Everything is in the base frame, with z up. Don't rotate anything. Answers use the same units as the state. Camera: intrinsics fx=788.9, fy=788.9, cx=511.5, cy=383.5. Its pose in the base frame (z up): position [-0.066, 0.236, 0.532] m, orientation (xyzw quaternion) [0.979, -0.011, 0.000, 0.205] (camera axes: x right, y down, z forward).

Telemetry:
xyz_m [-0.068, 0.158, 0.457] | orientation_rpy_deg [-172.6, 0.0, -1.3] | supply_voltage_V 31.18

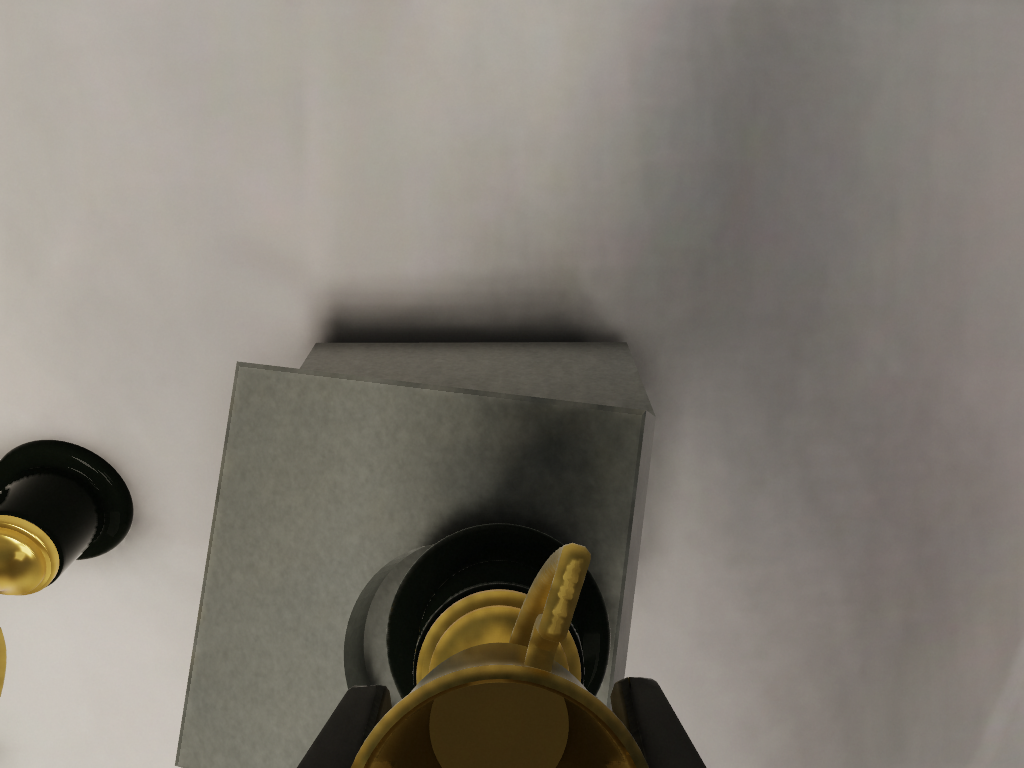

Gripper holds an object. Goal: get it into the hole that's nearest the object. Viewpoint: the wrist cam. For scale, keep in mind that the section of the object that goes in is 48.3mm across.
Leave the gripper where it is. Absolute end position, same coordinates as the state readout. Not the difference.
[-0.068, 0.158, 0.457]
